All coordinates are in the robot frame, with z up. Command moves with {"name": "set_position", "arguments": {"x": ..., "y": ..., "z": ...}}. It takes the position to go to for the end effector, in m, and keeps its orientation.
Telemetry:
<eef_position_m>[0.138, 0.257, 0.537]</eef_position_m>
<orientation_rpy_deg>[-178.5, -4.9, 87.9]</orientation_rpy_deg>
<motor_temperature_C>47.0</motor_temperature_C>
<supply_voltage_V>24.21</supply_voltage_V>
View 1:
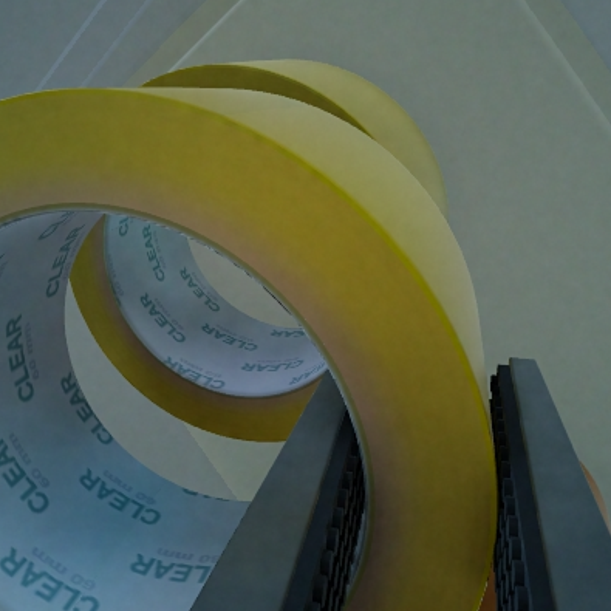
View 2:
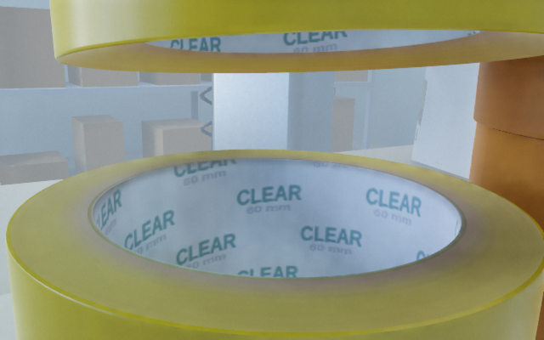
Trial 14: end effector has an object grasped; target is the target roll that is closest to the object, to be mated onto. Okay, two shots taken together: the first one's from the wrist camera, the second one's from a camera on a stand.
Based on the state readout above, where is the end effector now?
[0.138, 0.257, 0.537]
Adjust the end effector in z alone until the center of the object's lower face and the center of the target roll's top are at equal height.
{"name": "set_position", "arguments": {"x": 0.138, "y": 0.257, "z": 0.505}}
